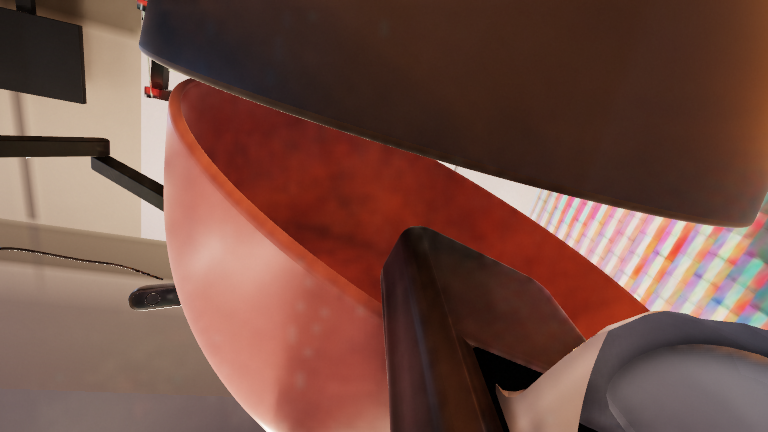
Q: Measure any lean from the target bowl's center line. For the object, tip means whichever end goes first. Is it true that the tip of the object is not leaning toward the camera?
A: Yes
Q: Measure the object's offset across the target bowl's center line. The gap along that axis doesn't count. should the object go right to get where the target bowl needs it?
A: no
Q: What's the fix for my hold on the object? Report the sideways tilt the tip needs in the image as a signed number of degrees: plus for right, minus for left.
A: -13°
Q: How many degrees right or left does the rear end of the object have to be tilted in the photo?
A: 13° right.
